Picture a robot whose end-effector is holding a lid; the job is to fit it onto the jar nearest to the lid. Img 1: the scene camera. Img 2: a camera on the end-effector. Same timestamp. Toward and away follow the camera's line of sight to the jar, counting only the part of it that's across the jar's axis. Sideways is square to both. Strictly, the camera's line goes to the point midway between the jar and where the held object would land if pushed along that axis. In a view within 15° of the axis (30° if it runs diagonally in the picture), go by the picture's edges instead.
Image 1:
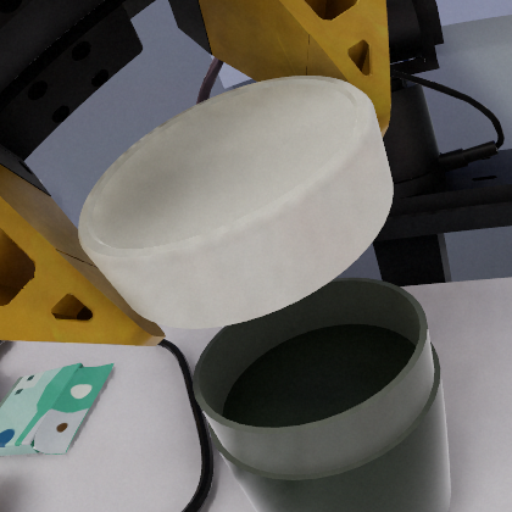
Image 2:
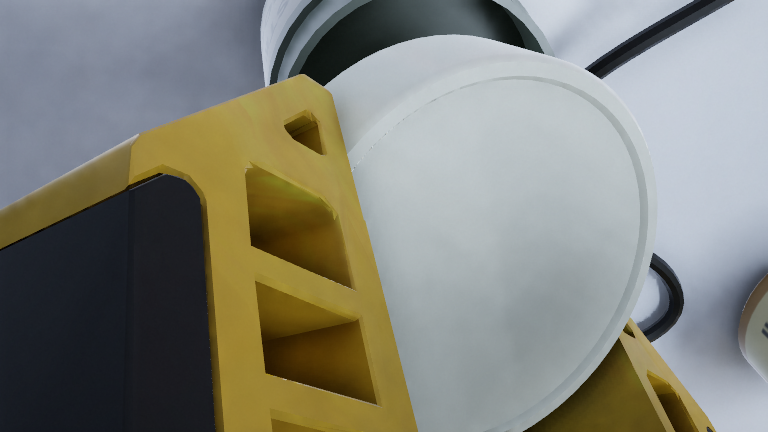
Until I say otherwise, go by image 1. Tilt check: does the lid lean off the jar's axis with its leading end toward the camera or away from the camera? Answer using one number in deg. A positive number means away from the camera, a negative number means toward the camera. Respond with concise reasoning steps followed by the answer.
If it were straight, the lid would be seen about 75° from end-on
It's seen about 58° from end-on
Its tail end leans 75 - 58 = 17° toward the camera, so its leading end points away from the camera
=> 17

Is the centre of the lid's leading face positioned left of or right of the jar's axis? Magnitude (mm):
1.7 mm left

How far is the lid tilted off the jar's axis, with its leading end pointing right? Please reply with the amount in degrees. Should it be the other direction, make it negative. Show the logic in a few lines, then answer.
Leading end at (246, 212)
10 mm back along its center line: (224, 169)
If it were straight, that would be at (226, 163)
The difference has a component of 3.9 px left
At about 5.7 px/mm, that's 3.9 / 5.7 = 0.7 mm
Its tail end leans asin(0.7 / 10) = 4° that way, so its leading end points right
=> 4

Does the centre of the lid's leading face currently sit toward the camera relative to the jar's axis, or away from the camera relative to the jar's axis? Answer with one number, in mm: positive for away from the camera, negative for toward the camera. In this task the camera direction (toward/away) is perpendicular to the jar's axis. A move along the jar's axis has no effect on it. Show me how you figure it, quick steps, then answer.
Image 1: leading end at (246, 212), jar at (304, 341)
Image 2: leading end at (432, 232), jar at (424, 125)
Let g be the gap along the axis, d the offset away from image 1's camera, and s the offset to the right in image 1
s ≈ -1.7 mm
In image 1 it looks 25.9 mm out along the axis: 0.84 g + 0.55 d + 0.01 s = 25.9
In image 2 it looks -6.4 mm across the axis (right is positive): -1.0 d - 0.08 s = -6.4
Solving: g = 26.6 mm, d = 6.5 mm
=> 6.5
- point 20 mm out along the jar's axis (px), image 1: (271, 252)
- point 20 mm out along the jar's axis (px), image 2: (454, 177)
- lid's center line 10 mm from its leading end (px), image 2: (470, 261)
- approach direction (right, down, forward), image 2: [-0.17, -0.47, 0.86]
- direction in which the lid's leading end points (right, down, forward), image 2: [-0.43, -0.34, 0.83]
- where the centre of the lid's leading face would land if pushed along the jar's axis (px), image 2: (397, 155)
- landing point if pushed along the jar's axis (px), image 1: (291, 328)

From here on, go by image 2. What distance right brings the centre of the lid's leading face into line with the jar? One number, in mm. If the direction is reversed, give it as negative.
6.3
